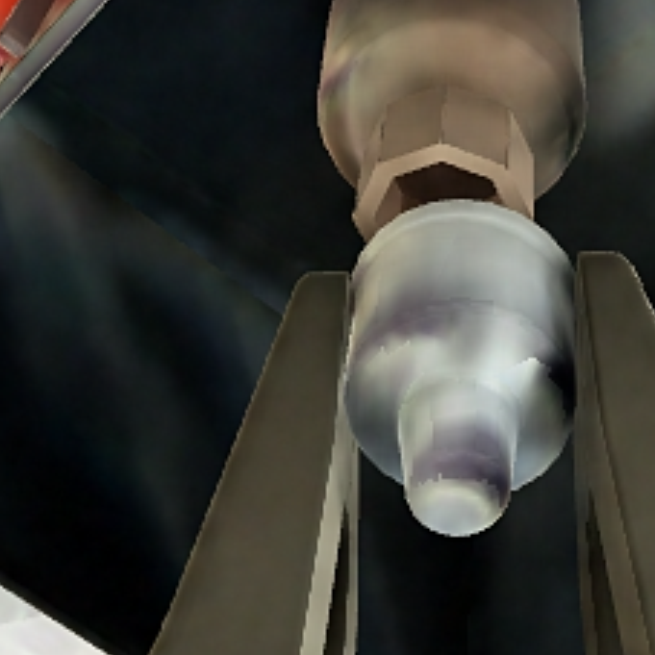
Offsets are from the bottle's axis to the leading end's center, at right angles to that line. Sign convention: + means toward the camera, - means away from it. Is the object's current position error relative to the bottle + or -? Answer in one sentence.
The error is -.

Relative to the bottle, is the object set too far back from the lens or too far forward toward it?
Too far back from the lens, 5.9 mm.

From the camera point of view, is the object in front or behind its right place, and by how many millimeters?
Behind, 5.9 mm

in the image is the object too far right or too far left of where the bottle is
too far right

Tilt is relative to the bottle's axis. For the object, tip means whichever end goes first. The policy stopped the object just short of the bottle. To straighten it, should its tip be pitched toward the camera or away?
Its tip should be pitched toward the camera.

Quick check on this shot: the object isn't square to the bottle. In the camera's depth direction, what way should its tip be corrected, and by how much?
Toward the camera, 4°

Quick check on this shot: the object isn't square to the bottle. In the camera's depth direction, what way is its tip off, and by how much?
Away from the camera, 4°
